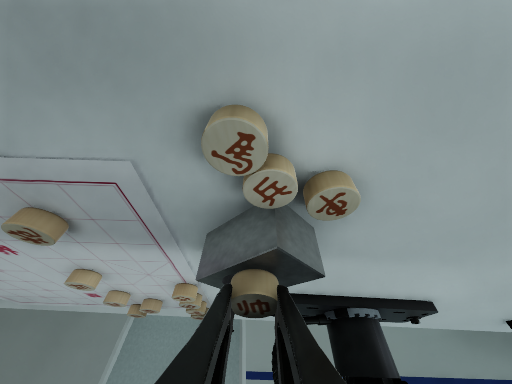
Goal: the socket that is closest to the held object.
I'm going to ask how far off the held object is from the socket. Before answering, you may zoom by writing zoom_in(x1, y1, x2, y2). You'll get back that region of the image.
zoom_in(210, 200, 340, 330)
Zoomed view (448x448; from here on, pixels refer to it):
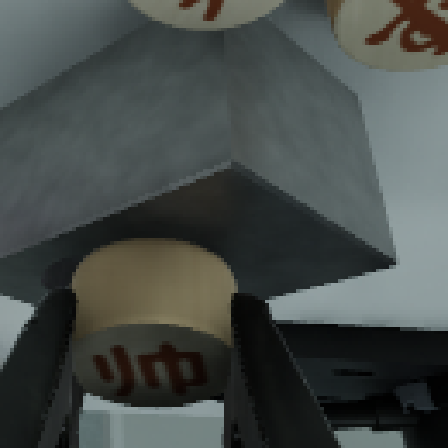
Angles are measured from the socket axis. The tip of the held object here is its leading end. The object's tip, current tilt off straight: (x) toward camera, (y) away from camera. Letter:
y
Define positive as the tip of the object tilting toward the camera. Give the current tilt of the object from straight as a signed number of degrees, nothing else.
-10
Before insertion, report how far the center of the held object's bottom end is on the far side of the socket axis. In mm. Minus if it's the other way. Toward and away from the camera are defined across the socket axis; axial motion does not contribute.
-13.7
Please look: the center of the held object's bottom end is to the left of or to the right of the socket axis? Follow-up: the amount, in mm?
Right, 4.5 mm
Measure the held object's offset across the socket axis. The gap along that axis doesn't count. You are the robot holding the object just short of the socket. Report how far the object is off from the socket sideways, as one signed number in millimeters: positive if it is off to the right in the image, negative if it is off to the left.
+4.5 mm
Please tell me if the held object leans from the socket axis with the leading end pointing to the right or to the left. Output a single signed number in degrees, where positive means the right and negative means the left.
0
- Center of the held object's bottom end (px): x=153, y=281
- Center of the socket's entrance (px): x=126, y=284
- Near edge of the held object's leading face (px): x=157, y=233
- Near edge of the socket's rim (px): x=126, y=251
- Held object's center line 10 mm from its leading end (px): x=152, y=351
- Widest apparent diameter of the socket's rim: 169 px
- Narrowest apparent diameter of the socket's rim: 61 px
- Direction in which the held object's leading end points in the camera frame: [0.02, -0.56, 0.83]
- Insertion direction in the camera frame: [0.02, -0.70, 0.71]
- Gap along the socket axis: 4.0 mm
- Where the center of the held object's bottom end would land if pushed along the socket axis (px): x=154, y=254
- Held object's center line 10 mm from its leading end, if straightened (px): x=152, y=356
